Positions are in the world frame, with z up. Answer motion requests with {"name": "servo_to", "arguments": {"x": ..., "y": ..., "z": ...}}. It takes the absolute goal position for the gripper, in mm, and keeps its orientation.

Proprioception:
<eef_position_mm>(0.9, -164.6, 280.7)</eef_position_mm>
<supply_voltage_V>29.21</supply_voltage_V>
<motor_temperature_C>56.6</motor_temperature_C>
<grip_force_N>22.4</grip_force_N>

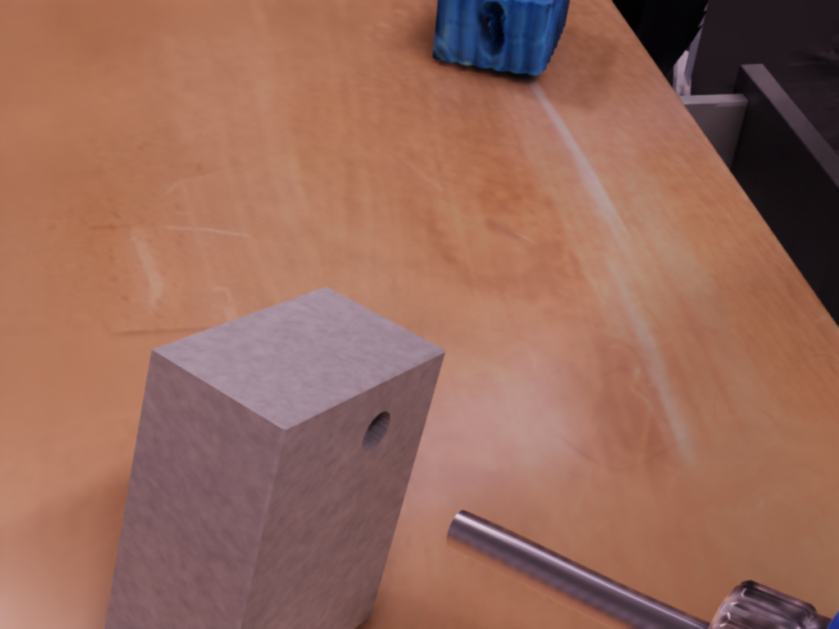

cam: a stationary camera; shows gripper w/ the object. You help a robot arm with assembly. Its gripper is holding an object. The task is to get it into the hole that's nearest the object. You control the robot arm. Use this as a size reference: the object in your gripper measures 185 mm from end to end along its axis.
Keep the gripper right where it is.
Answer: {"name": "servo_to", "arguments": {"x": 0.9, "y": -164.6, "z": 280.7}}
